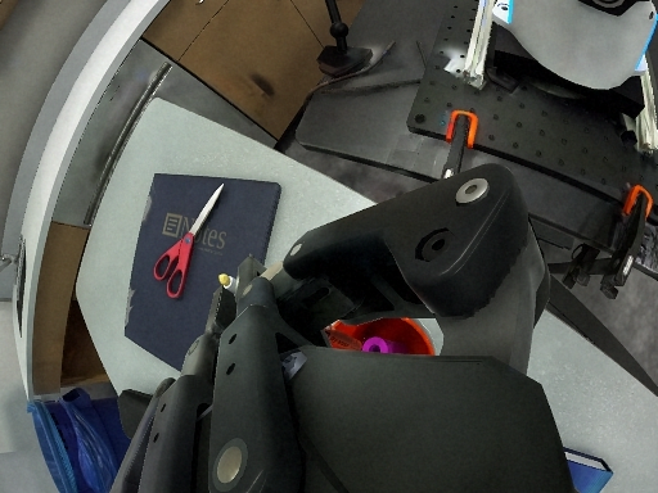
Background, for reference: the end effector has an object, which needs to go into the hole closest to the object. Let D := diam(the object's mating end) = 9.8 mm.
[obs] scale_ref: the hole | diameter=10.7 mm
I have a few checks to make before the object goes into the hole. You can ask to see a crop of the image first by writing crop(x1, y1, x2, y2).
crop(300, 300, 430, 430)
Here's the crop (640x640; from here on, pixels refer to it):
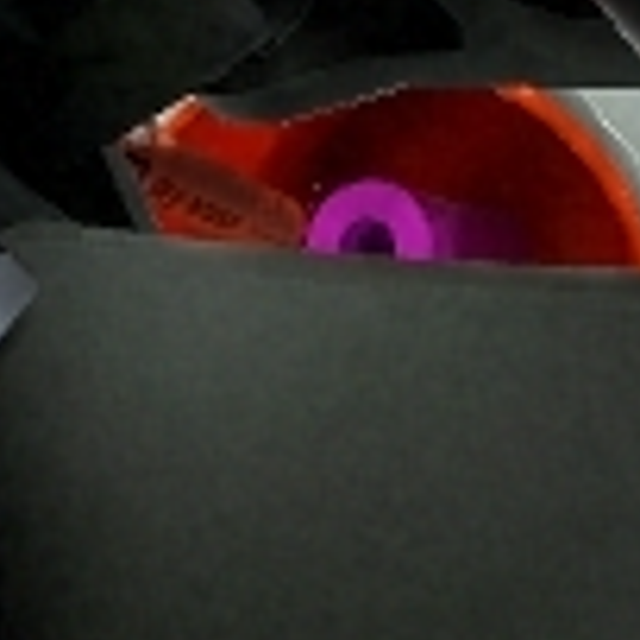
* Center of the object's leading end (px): (277,228)
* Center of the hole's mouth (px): (365,249)
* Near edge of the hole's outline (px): (393,255)
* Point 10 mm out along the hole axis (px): (337,243)
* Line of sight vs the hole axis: 27°
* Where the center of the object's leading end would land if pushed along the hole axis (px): (362,247)

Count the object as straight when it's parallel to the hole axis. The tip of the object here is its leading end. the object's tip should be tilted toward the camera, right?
yes

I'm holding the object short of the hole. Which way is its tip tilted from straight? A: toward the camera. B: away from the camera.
B
